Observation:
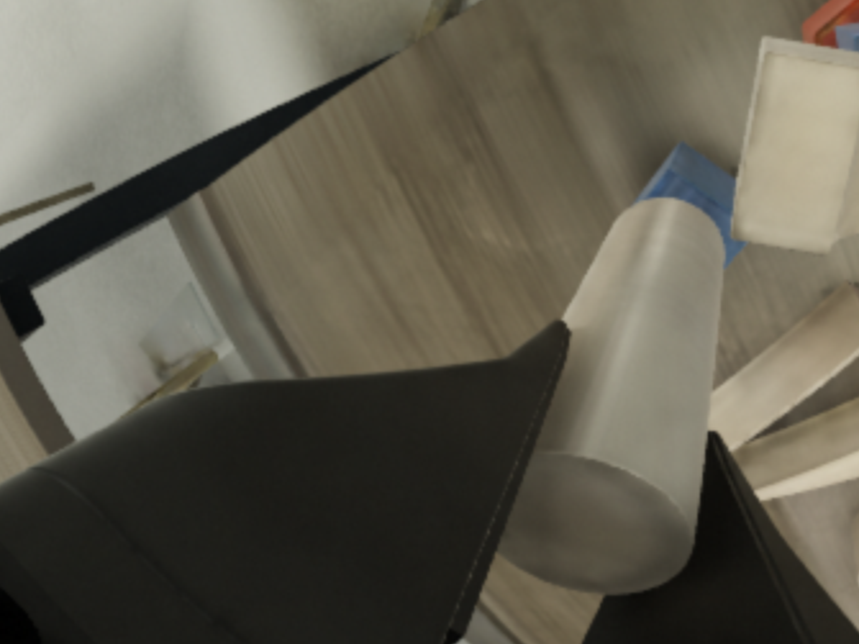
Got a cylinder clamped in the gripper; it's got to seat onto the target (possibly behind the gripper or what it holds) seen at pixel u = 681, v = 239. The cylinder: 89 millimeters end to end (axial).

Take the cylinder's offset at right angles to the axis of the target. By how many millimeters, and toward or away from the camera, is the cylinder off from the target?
1.5 mm toward the camera.
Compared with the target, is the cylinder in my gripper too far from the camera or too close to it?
It's too close to the camera.
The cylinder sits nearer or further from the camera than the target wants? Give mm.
Nearer, 1.5 mm.
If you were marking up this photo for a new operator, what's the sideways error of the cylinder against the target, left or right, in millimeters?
Left, 3.0 mm
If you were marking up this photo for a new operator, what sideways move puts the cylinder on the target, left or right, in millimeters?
Right, 3.0 mm
